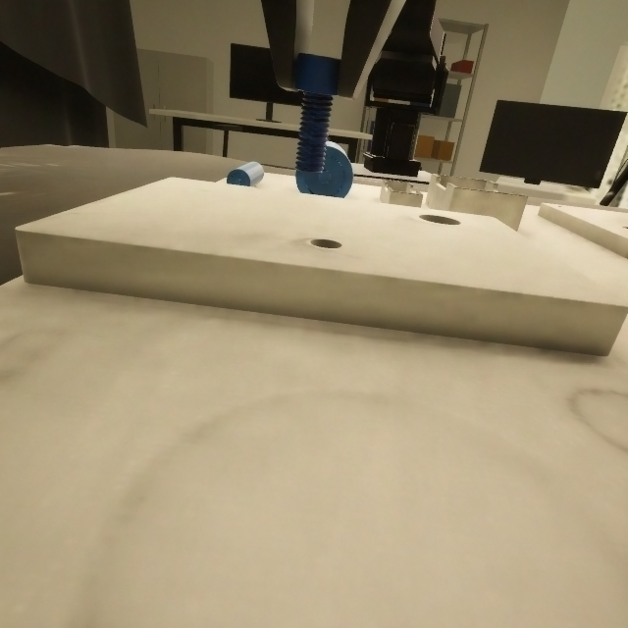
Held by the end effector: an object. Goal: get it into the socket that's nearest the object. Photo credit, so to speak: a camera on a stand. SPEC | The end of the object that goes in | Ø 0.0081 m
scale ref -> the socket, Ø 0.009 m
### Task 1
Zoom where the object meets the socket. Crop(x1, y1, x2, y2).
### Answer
crop(190, 20, 450, 280)
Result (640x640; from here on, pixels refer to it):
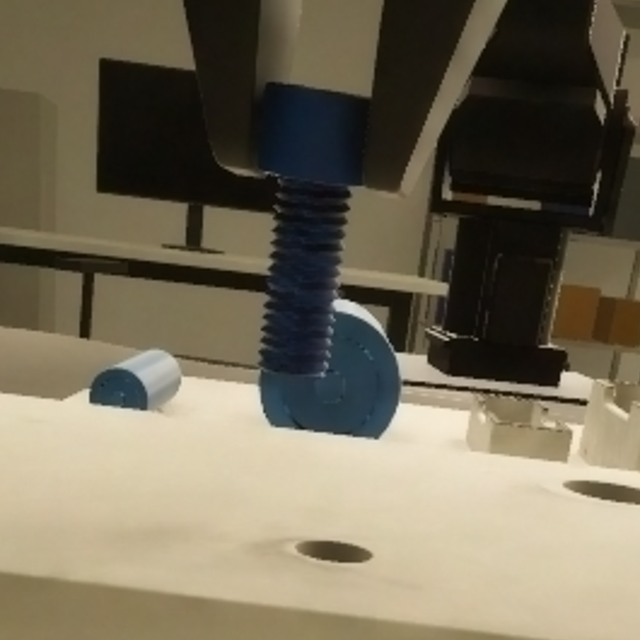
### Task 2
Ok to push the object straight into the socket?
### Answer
No. Swing the object's tail end 7° away from the camera, pivoting on its lower end. Move the object 7.2 mm right and 8.1 mm towards the camera. Then push it straight in.
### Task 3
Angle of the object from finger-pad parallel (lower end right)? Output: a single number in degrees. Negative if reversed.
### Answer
-1
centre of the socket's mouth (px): [334, 550]
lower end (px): [292, 370]
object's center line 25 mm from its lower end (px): [322, 124]
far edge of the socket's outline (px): [334, 540]
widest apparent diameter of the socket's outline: 76 px
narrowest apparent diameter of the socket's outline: 20 px
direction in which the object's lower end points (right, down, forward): [-0.13, 0.84, 0.52]
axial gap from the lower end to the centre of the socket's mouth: 18.3 mm
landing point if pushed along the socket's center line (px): [276, 526]
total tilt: 7°
